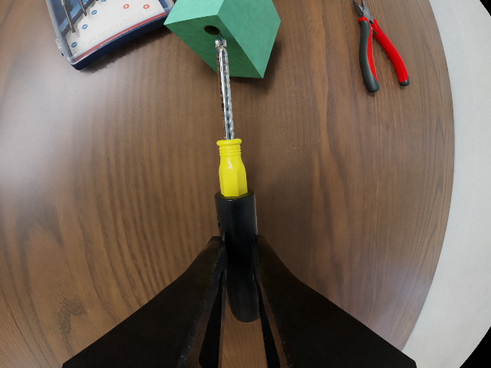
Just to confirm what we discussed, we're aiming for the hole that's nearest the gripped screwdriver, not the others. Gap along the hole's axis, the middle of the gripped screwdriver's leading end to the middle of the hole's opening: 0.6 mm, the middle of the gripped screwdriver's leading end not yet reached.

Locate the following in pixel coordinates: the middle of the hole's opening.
(212, 30)
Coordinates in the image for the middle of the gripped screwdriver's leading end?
(220, 33)
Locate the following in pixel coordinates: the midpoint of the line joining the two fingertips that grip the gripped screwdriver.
(240, 247)
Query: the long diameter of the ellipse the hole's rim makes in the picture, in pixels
15 px
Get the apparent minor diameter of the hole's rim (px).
8 px
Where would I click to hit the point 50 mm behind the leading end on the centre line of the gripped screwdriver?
(229, 145)
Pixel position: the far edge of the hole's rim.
(210, 34)
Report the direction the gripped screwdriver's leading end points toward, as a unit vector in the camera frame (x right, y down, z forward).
[-0.09, -0.97, -0.24]
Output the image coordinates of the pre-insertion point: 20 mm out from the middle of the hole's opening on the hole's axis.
(196, 68)
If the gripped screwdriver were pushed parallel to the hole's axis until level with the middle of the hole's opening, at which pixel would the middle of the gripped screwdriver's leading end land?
(220, 32)
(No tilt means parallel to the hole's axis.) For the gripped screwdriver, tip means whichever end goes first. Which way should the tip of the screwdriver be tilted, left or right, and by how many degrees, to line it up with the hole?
Right, 23.6 degrees
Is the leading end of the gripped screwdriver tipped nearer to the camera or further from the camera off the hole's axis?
Nearer
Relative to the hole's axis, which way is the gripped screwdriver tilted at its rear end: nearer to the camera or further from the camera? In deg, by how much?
Further, 5.1 degrees
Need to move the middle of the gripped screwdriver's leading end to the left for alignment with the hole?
Yes
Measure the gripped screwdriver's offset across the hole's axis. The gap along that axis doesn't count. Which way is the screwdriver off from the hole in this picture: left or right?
right
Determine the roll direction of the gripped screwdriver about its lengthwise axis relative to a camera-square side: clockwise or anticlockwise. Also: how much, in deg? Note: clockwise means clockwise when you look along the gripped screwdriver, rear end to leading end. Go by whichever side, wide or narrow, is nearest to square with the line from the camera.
Hard to tell from this view: somewhere between 19.0 degrees anticlockwise and 59.0 degrees anticlockwise. I'd look again from closer, or from another side.
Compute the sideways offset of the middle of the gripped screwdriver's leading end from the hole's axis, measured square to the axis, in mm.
4 mm
